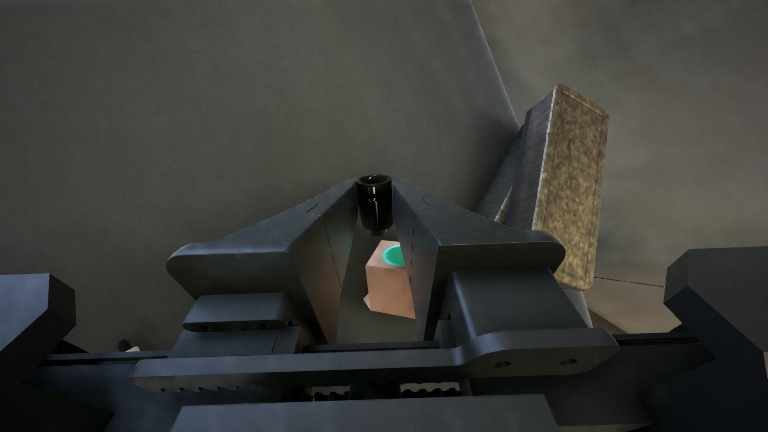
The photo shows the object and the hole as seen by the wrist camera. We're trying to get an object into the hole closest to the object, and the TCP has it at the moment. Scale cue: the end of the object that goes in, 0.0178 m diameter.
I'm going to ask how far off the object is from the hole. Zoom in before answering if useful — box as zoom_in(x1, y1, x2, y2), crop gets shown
zoom_in(290, 140, 460, 310)
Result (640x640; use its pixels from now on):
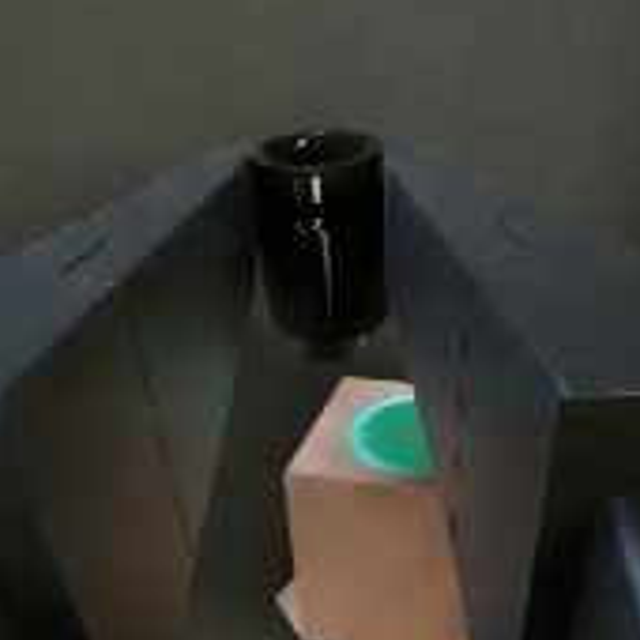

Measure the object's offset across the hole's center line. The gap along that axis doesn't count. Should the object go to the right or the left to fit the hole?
It should go to the right.

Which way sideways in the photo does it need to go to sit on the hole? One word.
right
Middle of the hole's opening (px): (421,431)
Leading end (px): (332,347)
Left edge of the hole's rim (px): (360,435)
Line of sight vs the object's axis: 61 degrees
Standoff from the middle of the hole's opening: 16.8 mm
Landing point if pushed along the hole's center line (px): (340,446)
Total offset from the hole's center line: 12.5 mm
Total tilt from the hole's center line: 1 degree
